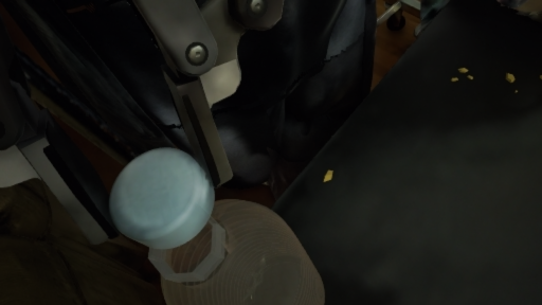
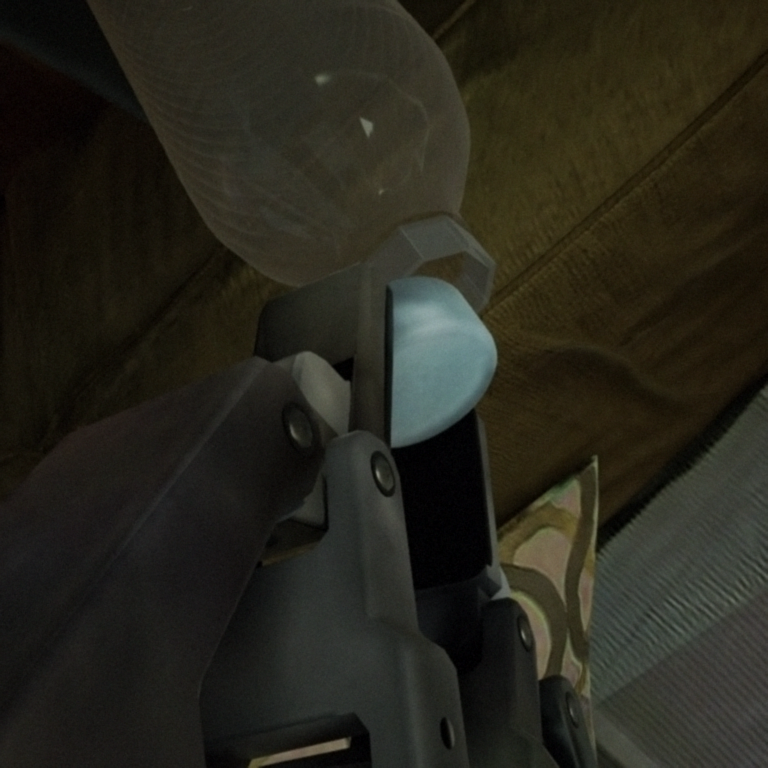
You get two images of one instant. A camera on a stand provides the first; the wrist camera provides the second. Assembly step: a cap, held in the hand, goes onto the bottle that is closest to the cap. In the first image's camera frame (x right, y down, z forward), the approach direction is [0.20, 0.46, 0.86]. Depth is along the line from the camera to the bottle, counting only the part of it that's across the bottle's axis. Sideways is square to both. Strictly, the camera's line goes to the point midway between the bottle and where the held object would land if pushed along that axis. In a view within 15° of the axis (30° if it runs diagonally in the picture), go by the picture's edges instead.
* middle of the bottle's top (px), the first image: [182, 240]
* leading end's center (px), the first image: [171, 203]
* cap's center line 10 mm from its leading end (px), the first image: [157, 192]
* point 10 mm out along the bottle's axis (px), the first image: [167, 232]
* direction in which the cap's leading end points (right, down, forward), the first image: [0.20, 0.47, 0.86]
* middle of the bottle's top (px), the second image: [438, 300]
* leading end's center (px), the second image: [391, 342]
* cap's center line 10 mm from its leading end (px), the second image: [415, 380]
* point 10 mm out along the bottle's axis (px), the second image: [464, 335]
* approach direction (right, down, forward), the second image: [-0.42, -0.69, 0.60]
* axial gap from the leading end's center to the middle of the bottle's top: 4.1 mm
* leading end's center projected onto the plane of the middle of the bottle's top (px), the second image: [382, 327]
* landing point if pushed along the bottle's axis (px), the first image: [177, 207]
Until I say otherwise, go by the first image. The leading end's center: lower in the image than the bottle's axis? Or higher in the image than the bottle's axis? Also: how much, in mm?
7.8 mm higher
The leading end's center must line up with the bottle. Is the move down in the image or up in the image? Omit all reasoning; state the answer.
down
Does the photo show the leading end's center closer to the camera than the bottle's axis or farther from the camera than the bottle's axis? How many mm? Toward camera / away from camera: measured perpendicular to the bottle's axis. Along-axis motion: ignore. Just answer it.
8.7 mm farther
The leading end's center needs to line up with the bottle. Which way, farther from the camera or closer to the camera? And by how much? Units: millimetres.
8.7 mm closer
